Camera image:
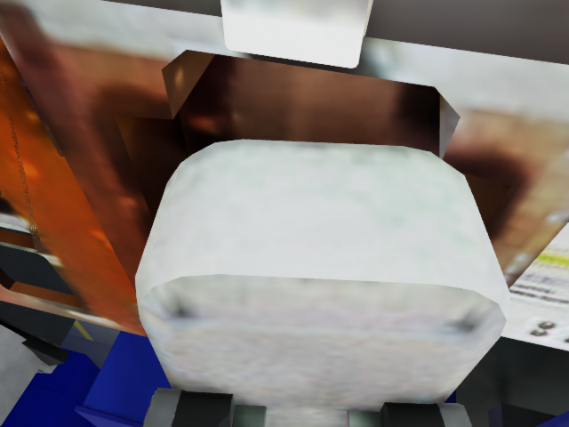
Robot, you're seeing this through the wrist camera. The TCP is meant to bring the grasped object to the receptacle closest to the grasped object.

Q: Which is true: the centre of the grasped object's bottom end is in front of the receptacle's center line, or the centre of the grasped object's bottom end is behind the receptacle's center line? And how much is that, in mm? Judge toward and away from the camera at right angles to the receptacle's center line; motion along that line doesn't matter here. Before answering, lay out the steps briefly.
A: Leading end at (308, 267), receptacle at (297, 210)
Gap along the axis ≈ 17.4 mm
Pushed straight in, it lands at (321, 212)
Its miss has a component of 3.4 px toward the viewer
Scale that way ≈ 2.38 px/mm
Offset = 3.4 / 2.38 = 1.4 mm
Final answer: In front, 1.4 mm
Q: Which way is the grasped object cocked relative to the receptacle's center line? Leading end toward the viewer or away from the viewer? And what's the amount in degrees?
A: Away, 5°
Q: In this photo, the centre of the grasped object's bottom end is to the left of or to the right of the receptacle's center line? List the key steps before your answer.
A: Leading end at (308, 267), receptacle at (297, 210)
Gap along the axis ≈ 17.4 mm
Pushed straight in, it lands at (321, 212)
Its miss has a component of 24.1 px to the right
Scale that way ≈ 3.76 px/mm
Offset = 24.1 / 3.76 = 6.4 mm
Final answer: Right
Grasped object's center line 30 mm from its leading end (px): (308, 396)
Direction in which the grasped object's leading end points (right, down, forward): [0.04, -0.73, 0.68]
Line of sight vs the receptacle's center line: 51°
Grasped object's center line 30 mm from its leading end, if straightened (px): (278, 395)
